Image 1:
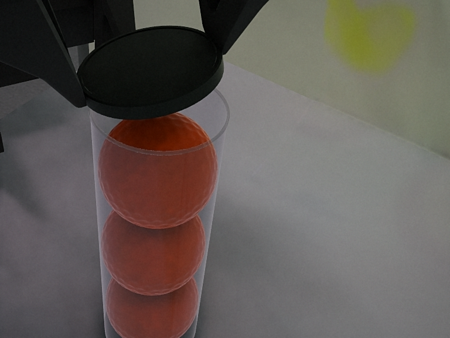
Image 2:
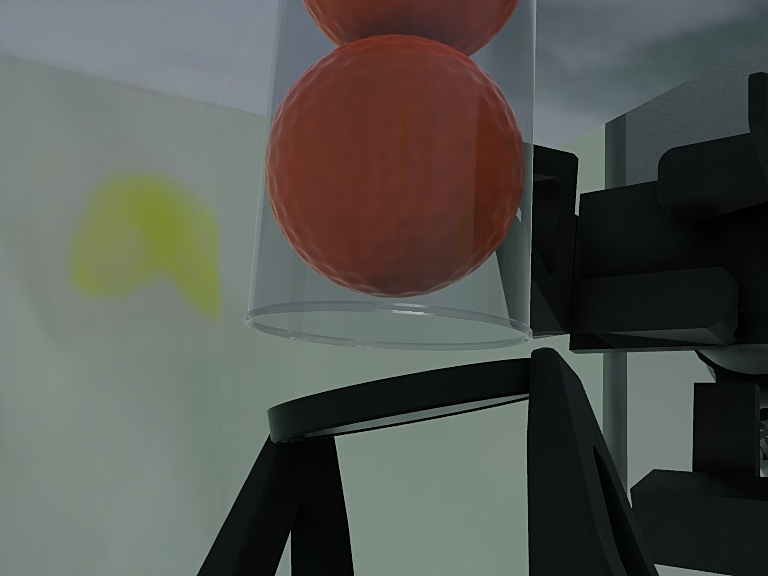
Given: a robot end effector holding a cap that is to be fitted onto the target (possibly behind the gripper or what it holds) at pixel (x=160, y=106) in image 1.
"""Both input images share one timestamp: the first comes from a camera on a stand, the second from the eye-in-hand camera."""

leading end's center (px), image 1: [152, 75]
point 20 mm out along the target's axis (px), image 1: [162, 52]
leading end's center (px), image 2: [408, 387]
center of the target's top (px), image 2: [387, 334]
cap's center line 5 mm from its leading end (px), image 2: [413, 417]
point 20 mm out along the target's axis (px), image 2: [380, 460]
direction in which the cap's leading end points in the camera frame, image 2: [-0.17, -0.96, 0.21]
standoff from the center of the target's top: 8.1 mm
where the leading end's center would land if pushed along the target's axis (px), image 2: [410, 339]
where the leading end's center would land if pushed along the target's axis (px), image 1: [151, 95]
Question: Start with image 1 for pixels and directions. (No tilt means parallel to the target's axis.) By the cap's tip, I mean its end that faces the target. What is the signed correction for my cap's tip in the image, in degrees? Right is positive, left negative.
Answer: -13.4°
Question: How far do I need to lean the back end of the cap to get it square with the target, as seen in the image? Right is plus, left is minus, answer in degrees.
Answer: 13.4°
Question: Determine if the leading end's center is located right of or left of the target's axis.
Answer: left
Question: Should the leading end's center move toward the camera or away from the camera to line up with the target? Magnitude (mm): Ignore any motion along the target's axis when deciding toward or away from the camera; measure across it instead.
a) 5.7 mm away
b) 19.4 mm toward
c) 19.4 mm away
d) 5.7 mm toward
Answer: d
